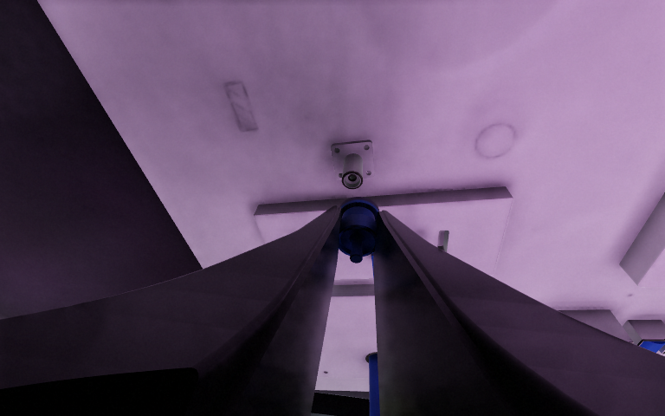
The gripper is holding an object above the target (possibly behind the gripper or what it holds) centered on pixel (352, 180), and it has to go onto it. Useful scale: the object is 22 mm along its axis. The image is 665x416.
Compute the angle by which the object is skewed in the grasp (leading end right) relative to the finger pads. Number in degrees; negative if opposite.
0
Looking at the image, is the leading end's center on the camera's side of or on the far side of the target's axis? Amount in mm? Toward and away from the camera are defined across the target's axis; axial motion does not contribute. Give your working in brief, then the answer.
Leading end at x=358, y=213, target at x=352, y=180
Gap along the axis ≈ 17.7 mm
Pushed straight on, it lands at x=359, y=184
Its miss has a component of 3.6 px away from the camera
Scale that way ≈ 2.14 px/mm
Offset = 3.6 / 2.14 = 1.7 mm
=> 1.7 mm to the far side
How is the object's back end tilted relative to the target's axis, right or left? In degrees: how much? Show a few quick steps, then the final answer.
Leading end at x=358, y=213
20 mm back along its center line: x=356, y=254
If it were straight, that would be at x=357, y=255
The difference has a component of 1.4 px left
At about 3.4 px/mm, that's 1.4 / 3.4 = 0.4 mm
Its back end leans asin(0.4 / 20) = 1° that way, so its leading end points right
=> 1 deg left
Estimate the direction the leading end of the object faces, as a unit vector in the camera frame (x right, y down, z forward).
[0.10, -0.59, 0.80]
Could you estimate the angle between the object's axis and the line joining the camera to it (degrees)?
37
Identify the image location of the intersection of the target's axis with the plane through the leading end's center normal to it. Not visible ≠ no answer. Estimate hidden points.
x=350, y=208
